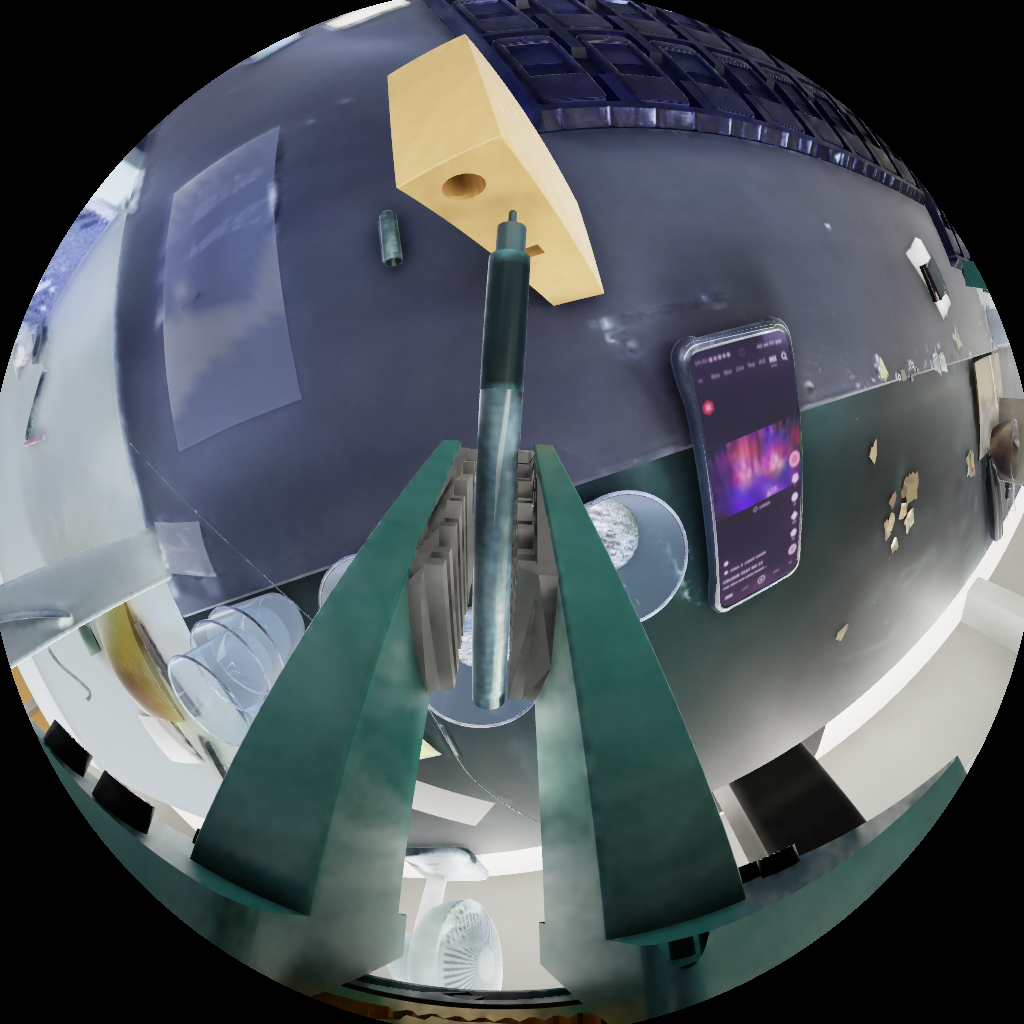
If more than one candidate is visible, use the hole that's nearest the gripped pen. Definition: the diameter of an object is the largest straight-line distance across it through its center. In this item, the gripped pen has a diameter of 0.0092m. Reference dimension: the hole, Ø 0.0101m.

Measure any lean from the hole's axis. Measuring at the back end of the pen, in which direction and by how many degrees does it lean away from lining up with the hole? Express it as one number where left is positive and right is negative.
+14°
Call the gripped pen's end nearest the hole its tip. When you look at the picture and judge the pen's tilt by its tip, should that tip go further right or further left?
The tip should go further left.
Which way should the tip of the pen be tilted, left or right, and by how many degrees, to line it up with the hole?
Left, 14 degrees
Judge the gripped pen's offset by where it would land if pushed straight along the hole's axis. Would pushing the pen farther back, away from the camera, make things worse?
Yes
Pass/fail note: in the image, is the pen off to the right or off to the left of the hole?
Off to the right
